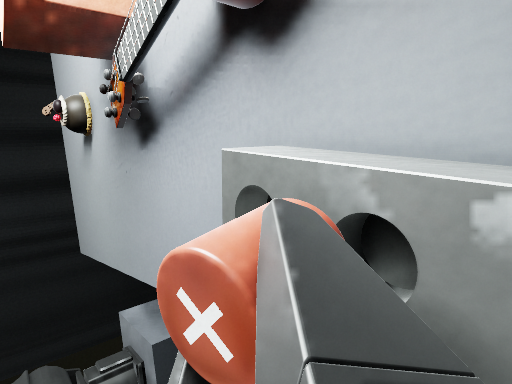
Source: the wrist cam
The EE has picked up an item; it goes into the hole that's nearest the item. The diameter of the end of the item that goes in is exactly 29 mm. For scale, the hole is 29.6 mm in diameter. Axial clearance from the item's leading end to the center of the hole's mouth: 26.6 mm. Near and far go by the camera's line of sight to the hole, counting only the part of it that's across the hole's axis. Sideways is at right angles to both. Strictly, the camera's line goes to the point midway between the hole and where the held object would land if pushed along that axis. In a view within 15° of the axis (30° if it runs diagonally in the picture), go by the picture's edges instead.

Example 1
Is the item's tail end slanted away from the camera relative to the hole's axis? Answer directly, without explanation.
no
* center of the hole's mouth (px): (367, 261)
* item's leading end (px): (296, 251)
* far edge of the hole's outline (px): (332, 272)
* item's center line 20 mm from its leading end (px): (246, 287)
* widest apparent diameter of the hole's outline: 105 px
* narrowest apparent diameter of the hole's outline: 81 px
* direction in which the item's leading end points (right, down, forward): [0.61, -0.24, 0.76]
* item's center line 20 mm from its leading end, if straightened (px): (231, 272)
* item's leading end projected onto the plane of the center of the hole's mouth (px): (357, 230)
